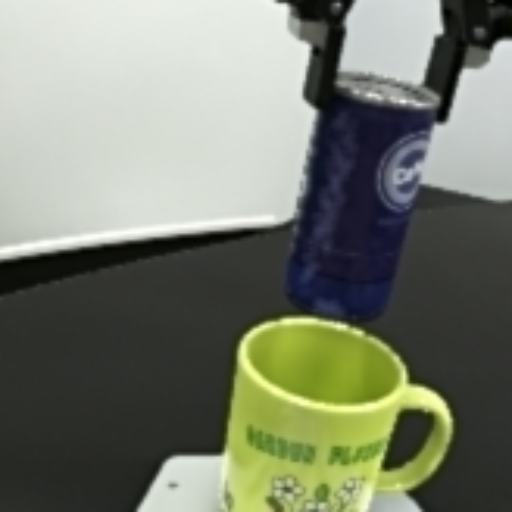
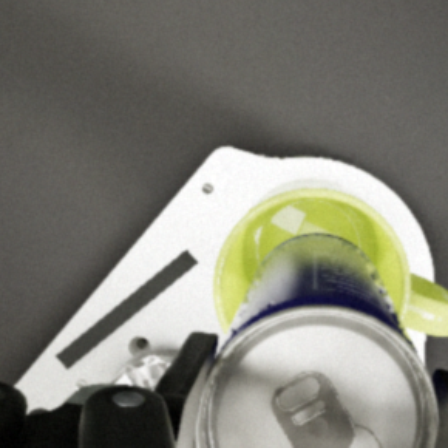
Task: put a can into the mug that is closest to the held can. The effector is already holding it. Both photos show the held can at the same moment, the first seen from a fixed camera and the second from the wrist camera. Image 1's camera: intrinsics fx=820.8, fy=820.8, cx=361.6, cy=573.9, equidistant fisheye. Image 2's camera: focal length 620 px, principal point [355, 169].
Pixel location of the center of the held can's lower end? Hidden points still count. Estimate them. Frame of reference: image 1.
[335, 297]
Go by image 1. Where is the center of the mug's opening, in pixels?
[324, 359]
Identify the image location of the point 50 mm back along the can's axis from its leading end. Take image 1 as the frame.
[356, 203]
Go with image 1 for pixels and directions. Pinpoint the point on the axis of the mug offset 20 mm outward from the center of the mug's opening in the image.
[332, 325]
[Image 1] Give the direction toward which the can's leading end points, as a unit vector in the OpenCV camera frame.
[-0.20, 0.68, 0.70]
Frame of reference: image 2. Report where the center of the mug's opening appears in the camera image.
[313, 287]
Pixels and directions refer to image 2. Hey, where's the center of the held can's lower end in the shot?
[316, 298]
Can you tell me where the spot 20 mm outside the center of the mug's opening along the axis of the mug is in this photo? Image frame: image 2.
[314, 299]
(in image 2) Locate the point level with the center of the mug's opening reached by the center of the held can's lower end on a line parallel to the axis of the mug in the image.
[314, 278]
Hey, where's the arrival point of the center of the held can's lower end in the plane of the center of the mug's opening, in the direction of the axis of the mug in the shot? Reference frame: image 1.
[322, 355]
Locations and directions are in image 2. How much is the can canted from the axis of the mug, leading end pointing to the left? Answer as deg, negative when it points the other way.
-1
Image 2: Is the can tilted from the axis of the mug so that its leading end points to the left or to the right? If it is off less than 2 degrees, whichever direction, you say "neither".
neither
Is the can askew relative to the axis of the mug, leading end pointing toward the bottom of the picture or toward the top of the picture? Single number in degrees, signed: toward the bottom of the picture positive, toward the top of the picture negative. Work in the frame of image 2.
0
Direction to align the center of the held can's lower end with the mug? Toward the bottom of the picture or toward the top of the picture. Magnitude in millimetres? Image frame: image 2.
Down, 3.8 mm
